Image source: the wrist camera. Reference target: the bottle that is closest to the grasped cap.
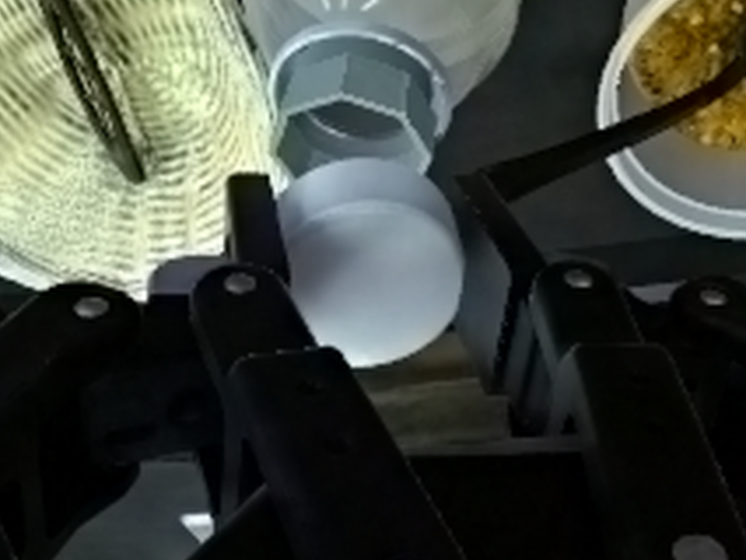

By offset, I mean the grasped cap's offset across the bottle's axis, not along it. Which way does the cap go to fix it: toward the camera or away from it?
Toward the camera, 10.0 mm.
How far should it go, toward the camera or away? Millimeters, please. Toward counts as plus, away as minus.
+10.0 mm
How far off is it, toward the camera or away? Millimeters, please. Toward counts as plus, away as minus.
-10.0 mm
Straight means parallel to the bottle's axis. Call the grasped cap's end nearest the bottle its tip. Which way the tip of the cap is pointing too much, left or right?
It points too much to the left.
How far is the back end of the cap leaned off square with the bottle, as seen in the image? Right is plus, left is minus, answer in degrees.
10.7°
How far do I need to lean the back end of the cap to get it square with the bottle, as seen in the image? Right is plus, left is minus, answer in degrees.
-10.7°
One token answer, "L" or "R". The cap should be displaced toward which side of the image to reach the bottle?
L
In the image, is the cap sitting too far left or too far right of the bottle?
Right
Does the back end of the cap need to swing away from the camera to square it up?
Yes
